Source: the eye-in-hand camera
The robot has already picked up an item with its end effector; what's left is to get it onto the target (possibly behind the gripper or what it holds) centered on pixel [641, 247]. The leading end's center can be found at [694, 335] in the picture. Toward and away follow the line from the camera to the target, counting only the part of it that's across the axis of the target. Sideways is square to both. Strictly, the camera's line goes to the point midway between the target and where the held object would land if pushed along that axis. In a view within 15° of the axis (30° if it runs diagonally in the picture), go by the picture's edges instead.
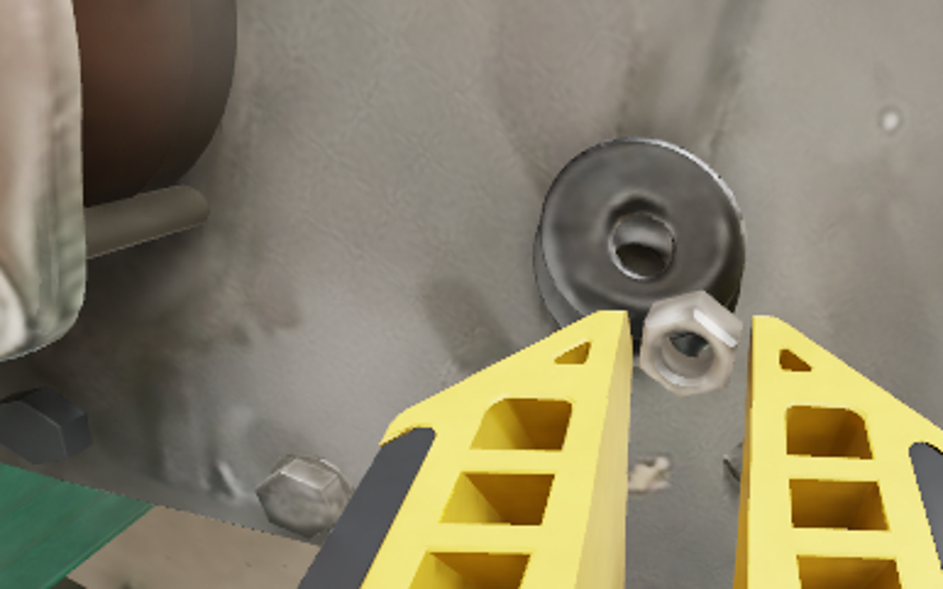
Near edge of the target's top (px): [690, 153]
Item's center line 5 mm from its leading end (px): [689, 349]
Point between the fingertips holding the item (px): [690, 324]
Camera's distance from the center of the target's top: 14.7 cm
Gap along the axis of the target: 31.2 mm
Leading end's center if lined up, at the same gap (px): [601, 300]
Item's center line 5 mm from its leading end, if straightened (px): [690, 347]
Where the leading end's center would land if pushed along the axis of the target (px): [716, 275]
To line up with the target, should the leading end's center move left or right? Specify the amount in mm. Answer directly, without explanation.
16.4 mm left
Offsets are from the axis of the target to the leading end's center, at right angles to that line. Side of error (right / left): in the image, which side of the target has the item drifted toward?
Right
